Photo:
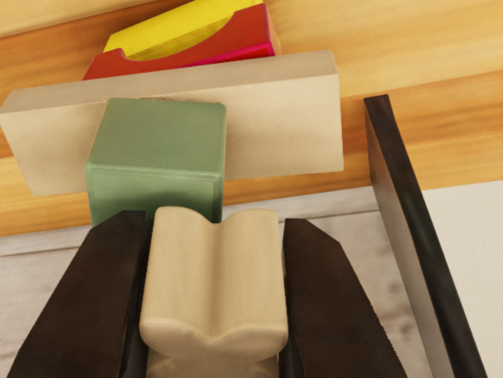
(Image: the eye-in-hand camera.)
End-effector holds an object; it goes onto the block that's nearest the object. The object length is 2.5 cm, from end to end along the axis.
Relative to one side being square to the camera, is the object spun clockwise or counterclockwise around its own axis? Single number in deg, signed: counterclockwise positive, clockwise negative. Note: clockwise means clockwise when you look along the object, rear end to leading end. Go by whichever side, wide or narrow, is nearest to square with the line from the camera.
0
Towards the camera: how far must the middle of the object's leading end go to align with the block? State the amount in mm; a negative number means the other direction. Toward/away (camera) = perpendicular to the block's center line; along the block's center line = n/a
0.3
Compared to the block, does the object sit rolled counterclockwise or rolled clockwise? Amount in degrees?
1° counterclockwise
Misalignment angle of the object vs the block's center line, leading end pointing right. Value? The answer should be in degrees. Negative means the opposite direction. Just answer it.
-1
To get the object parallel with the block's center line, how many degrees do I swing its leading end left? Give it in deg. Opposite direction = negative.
-1
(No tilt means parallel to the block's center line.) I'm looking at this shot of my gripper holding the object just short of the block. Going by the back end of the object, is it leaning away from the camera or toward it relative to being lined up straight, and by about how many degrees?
Away from the camera, 5°
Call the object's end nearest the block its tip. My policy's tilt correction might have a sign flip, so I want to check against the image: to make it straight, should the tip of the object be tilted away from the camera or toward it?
The tip should be tilted away from the camera.
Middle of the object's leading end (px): (215, 243)
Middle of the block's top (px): (154, 224)
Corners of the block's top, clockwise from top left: (82, 168), (223, 177), (218, 273), (95, 264)
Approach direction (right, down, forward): [0.10, -0.53, 0.84]
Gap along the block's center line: 3.0 mm
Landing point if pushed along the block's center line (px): (215, 233)
